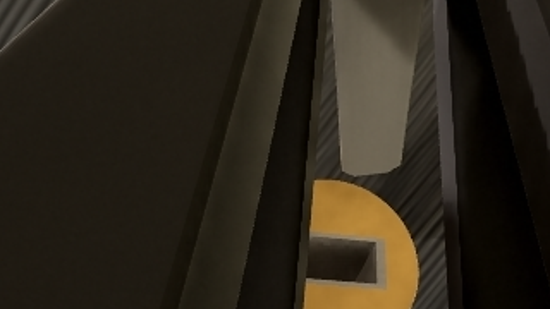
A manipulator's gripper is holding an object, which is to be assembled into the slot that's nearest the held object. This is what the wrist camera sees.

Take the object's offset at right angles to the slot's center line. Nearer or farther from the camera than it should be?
farther
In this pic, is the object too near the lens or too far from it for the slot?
Too far
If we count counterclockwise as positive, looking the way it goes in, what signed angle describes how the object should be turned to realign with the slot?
-7°
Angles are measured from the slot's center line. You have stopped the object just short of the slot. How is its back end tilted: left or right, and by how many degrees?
Left, 12°
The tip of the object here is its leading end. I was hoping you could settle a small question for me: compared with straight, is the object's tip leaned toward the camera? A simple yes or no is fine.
No
